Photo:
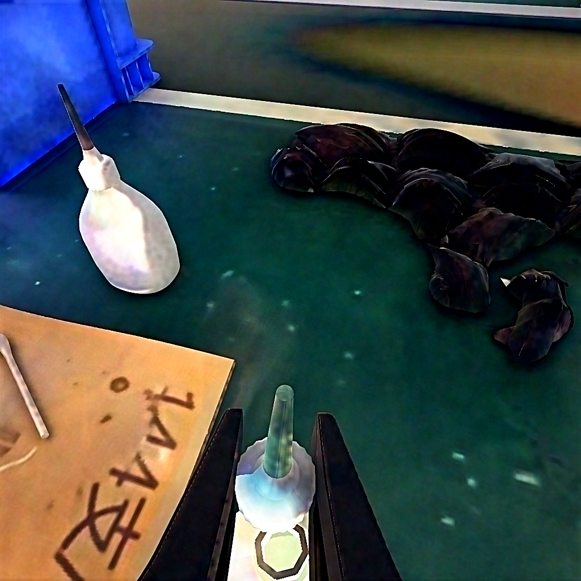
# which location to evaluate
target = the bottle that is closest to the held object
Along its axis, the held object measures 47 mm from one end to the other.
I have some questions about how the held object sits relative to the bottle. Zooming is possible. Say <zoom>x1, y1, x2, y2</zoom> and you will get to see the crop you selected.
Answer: <zoom>90, 321, 350, 581</zoom>
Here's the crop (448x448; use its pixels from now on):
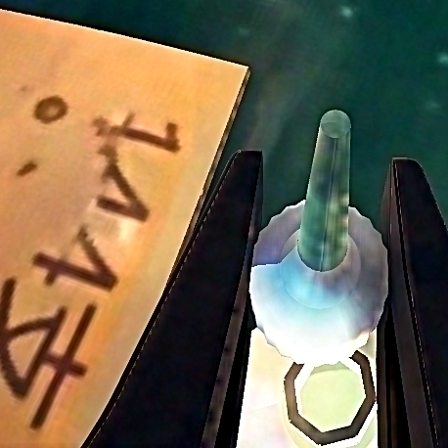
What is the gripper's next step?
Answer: Swing the held object's back end 5° left, pivoting on its lower end. Shift the held object 8.2 mm toward the bottom of the picture. Then guide it straight on.
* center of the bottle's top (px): (329, 389)
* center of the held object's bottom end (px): (317, 291)
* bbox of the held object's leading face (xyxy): [250, 223, 383, 367]
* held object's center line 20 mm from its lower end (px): (322, 239)
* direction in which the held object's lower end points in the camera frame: [-0.06, 0.63, 0.77]
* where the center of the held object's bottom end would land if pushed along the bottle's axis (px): (324, 320)
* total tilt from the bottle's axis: 6°
